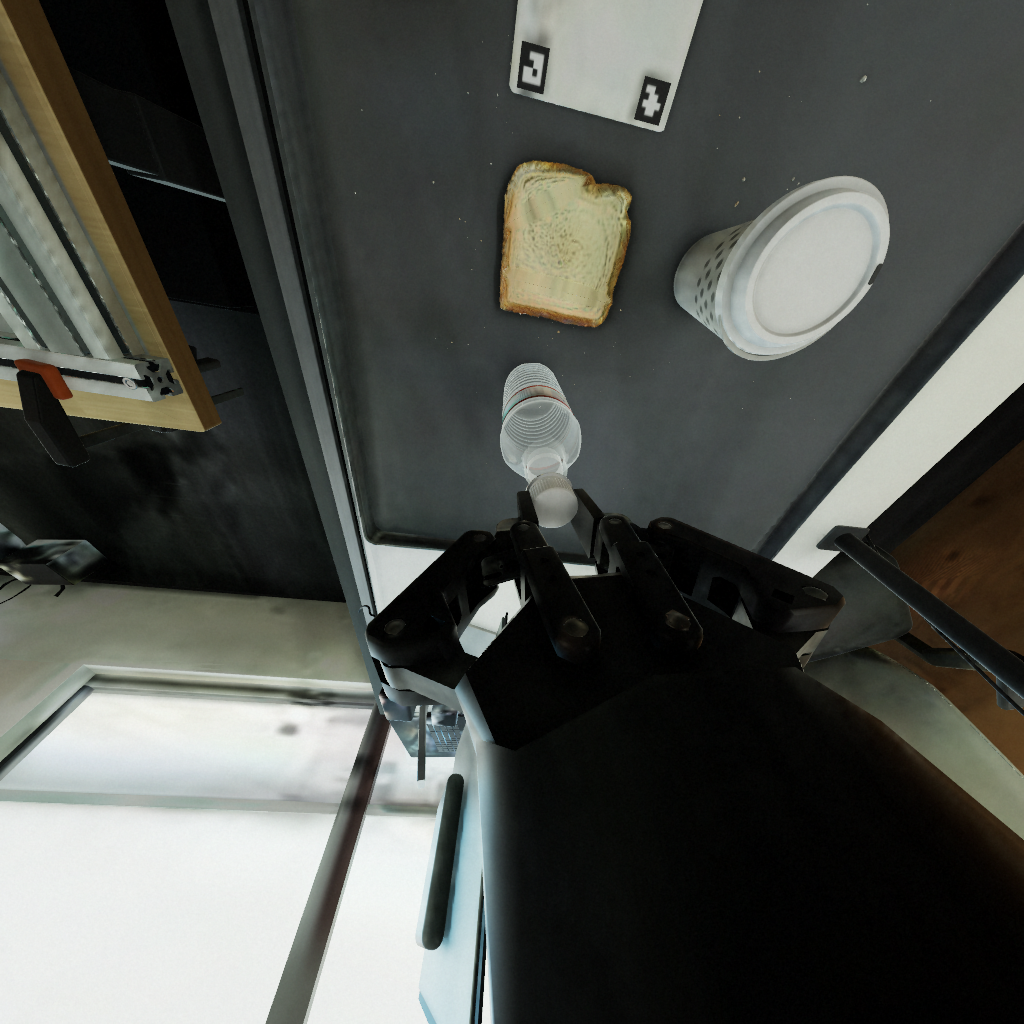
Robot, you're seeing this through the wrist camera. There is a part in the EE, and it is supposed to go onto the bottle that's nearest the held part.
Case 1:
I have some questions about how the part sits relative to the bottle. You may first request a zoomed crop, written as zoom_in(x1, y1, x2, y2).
zoom_in(490, 430, 590, 530)
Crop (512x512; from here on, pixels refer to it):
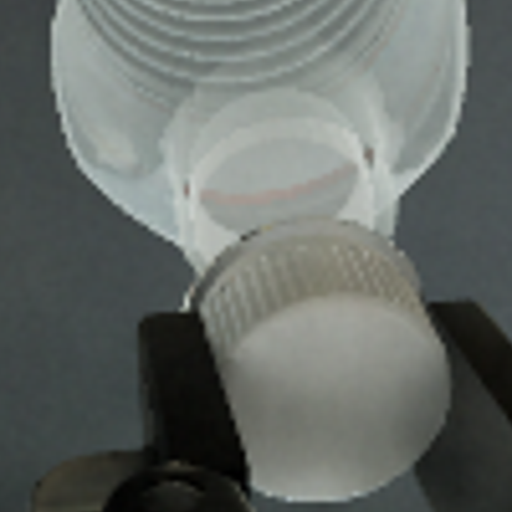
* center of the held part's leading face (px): (300, 326)
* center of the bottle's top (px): (283, 220)
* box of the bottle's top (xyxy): [192, 136, 375, 297]
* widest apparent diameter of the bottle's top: 185 px
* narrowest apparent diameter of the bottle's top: 159 px
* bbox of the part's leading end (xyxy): [177, 214, 422, 428]
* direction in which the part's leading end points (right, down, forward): [-0.09, -0.56, 0.83]
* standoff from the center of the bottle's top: 21.5 mm
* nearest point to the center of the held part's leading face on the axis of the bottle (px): (298, 316)
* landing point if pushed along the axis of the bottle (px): (285, 229)
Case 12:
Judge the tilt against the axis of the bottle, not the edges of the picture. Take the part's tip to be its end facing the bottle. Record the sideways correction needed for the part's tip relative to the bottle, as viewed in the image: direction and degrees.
Right, 6°
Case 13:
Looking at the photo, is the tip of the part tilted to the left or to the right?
To the left.
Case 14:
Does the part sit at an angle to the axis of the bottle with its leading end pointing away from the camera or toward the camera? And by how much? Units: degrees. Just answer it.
away, 1 degree
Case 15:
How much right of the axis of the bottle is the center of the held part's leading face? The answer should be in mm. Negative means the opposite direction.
0.0
